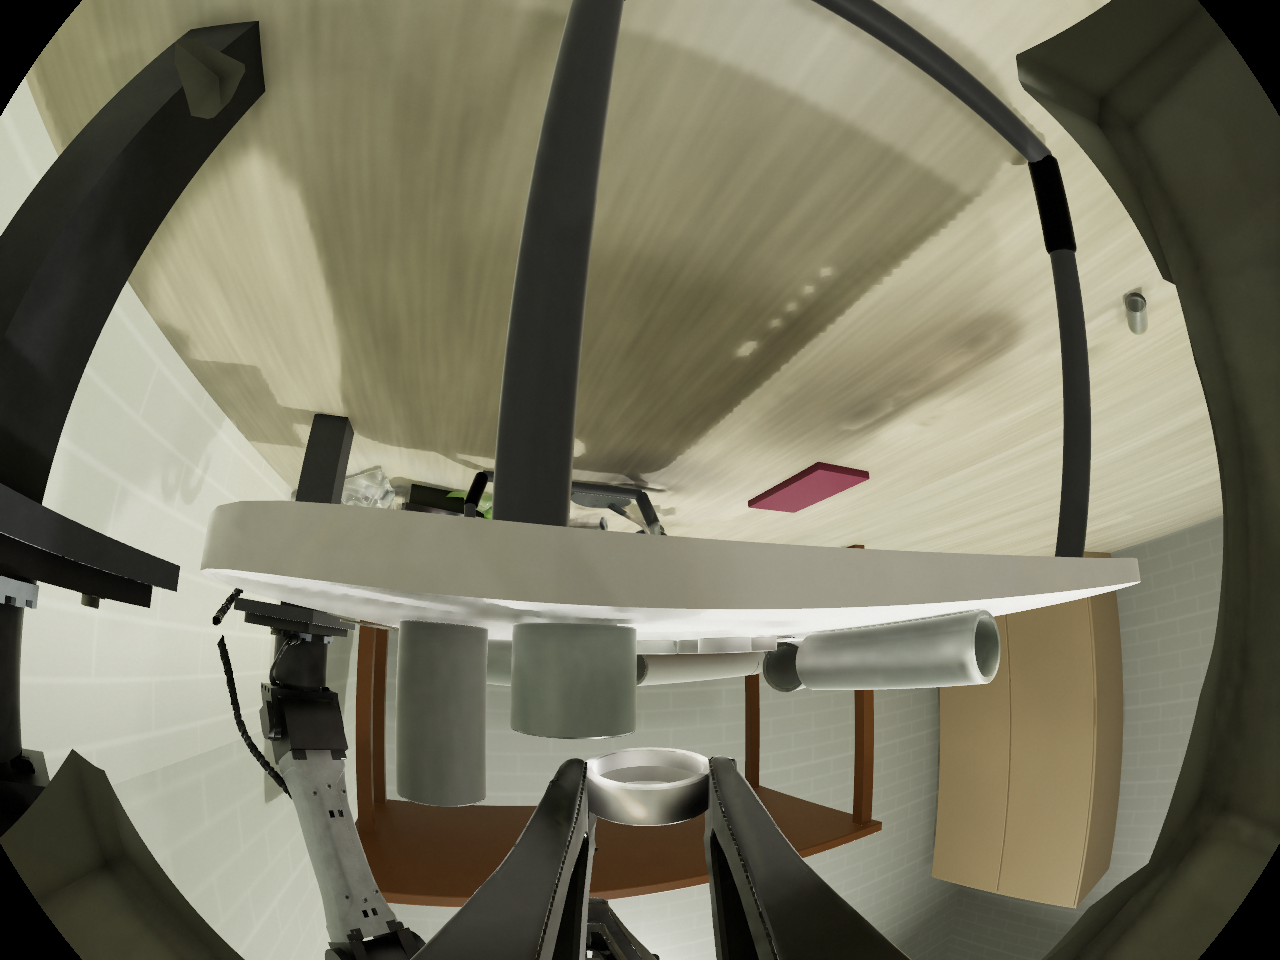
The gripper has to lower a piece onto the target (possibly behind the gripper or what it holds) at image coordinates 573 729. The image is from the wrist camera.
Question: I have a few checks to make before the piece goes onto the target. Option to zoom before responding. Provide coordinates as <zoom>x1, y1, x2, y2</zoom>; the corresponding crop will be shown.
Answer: <zoom>390, 430, 920, 960</zoom>
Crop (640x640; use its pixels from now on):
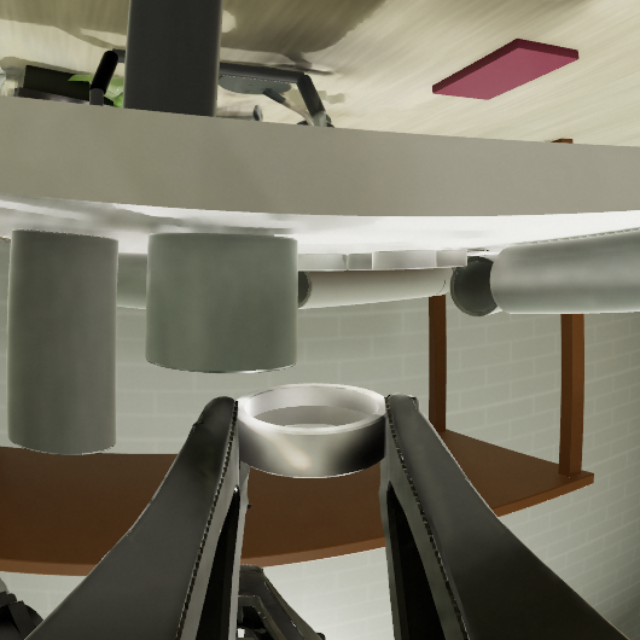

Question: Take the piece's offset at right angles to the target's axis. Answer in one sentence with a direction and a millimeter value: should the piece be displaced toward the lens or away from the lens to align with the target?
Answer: It should be displaced 4 mm away from the lens.

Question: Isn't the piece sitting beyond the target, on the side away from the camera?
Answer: No

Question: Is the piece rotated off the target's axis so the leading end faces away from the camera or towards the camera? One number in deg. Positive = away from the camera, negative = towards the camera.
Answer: -6.3

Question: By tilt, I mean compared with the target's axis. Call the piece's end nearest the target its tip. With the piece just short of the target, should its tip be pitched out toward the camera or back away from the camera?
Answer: Back away from the camera
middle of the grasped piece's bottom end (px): (311, 404)
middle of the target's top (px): (221, 361)
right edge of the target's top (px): (297, 362)
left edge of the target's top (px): (145, 357)
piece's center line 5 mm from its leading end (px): (311, 431)
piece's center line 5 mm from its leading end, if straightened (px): (311, 432)
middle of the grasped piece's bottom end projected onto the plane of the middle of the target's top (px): (311, 366)
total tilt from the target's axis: 6.4°
